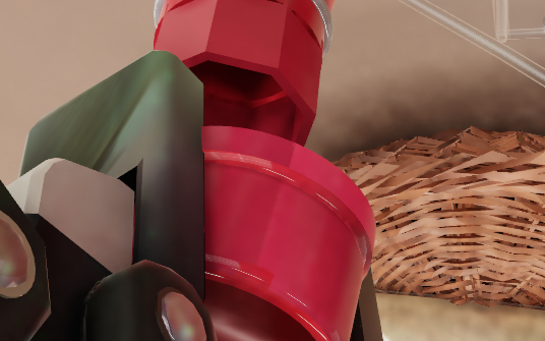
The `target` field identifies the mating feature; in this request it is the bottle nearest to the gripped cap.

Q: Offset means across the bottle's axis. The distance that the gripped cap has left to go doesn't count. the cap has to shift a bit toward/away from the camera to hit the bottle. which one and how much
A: away, 3.3 mm

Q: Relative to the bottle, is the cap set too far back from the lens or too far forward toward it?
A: Too far forward toward the lens, 3.3 mm.

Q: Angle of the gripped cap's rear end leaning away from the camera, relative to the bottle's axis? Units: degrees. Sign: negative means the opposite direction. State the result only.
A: 4

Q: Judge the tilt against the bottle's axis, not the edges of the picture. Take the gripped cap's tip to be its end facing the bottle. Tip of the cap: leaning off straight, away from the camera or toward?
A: Toward

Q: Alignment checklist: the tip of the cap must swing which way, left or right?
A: left

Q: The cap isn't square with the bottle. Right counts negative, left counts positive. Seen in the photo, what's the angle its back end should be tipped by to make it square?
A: -8°

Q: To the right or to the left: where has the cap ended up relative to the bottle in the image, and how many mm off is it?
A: To the right, 5.4 mm

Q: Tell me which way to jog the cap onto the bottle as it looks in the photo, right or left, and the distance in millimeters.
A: Left, 5.4 millimeters

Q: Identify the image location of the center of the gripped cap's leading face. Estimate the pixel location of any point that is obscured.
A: (253, 209)

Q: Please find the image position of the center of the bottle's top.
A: (225, 119)

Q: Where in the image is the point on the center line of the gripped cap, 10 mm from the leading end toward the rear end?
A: (230, 281)

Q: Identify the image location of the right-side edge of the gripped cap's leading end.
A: (374, 244)

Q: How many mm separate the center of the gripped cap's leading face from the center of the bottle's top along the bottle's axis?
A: 16.4 mm

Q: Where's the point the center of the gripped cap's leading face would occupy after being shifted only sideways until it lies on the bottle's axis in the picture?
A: (205, 218)

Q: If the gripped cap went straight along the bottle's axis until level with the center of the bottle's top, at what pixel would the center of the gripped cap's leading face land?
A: (268, 109)

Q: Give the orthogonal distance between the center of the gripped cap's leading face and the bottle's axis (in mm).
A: 6.3
